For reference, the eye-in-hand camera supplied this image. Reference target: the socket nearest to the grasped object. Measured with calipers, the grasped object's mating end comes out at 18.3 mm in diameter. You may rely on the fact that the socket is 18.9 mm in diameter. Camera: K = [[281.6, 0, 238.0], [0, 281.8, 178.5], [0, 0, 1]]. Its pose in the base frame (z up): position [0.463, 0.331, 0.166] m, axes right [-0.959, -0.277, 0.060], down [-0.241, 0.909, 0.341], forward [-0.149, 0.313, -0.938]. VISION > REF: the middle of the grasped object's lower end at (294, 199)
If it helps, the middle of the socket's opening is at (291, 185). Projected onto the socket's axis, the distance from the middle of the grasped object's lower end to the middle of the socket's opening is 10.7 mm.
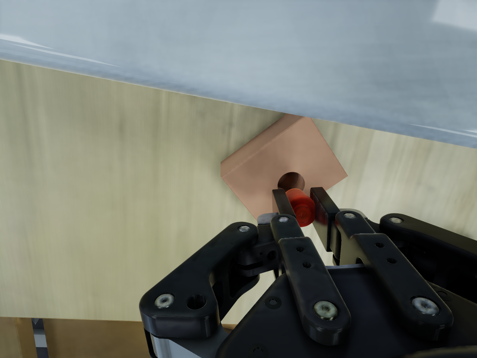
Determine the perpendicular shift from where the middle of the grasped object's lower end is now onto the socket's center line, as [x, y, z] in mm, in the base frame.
[1.6, -6.0, 0.0]
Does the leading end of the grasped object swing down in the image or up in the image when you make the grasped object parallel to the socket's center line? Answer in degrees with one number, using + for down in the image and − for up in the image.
-6
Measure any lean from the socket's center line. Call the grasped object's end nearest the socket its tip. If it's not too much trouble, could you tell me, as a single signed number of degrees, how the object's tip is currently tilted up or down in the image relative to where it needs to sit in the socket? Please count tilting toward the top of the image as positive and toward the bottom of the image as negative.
-6°
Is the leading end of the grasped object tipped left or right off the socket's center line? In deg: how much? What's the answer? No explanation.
right, 5°
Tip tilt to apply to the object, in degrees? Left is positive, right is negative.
+5°
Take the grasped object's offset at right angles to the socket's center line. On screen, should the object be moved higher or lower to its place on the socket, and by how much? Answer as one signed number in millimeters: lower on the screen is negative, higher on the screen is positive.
+6.2 mm
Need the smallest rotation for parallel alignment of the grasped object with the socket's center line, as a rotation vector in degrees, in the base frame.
[-5, -6, 0]
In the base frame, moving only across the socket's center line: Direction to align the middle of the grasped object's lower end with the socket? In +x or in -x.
+x
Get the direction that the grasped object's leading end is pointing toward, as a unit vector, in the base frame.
[-0.11, 0.08, -0.99]
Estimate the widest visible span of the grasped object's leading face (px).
24 px
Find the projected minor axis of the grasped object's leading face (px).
23 px
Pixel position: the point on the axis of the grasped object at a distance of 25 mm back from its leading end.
(301, 213)
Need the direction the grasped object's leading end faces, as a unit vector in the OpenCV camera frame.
[0.02, -0.24, 0.97]
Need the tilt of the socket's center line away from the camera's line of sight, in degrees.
25°
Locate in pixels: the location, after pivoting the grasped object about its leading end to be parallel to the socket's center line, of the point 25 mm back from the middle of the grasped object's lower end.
(305, 217)
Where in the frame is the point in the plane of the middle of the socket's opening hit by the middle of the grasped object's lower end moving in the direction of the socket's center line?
(290, 193)
